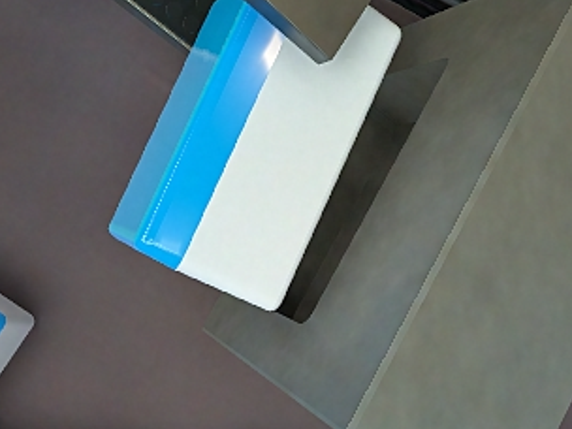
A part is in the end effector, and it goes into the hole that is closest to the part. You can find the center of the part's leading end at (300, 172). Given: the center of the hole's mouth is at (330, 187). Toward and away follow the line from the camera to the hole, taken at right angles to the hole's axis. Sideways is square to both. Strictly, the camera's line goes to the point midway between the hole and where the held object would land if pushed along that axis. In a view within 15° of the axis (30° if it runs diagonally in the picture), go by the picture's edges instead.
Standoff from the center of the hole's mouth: 7.4 mm
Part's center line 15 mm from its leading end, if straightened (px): (234, 126)
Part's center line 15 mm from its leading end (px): (230, 133)

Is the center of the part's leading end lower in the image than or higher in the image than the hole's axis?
Lower
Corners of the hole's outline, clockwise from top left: (349, 86), (452, 55), (305, 326), (233, 292)

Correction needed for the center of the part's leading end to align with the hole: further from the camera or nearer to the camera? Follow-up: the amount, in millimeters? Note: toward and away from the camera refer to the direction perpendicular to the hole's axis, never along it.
Further, 1.5 mm
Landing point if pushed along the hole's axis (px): (330, 193)
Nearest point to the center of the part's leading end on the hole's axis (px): (300, 166)
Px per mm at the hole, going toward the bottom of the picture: 5.2
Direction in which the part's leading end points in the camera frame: [0.82, 0.39, 0.42]

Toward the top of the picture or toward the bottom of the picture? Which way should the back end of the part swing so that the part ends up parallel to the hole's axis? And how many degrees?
Up, 5 degrees

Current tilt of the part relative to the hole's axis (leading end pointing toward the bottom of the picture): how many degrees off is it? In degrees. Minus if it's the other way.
-5
